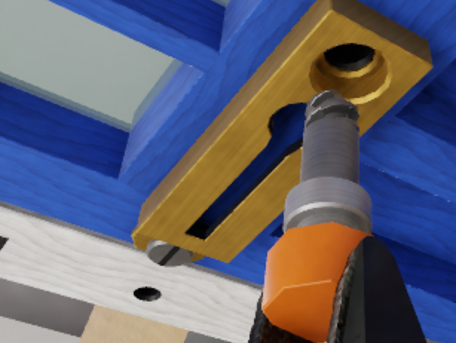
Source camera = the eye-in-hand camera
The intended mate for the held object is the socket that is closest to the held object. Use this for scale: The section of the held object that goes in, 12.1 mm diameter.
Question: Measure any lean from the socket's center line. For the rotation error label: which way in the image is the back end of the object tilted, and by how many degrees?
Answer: Left, 3°
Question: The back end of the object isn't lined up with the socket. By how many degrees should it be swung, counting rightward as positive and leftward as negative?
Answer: +3°
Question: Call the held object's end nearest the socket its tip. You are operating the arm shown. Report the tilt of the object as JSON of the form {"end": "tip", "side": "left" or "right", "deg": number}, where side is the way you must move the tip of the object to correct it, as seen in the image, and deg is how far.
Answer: {"end": "tip", "side": "left", "deg": 3}
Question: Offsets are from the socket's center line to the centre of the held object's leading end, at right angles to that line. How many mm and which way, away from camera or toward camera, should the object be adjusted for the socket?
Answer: 0.7 mm away from the camera.
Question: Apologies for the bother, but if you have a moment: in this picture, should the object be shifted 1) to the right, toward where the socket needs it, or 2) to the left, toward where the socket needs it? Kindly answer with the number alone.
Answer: 1
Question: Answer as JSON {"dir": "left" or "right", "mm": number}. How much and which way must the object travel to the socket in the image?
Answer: {"dir": "right", "mm": 4.3}
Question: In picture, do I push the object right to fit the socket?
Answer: Yes
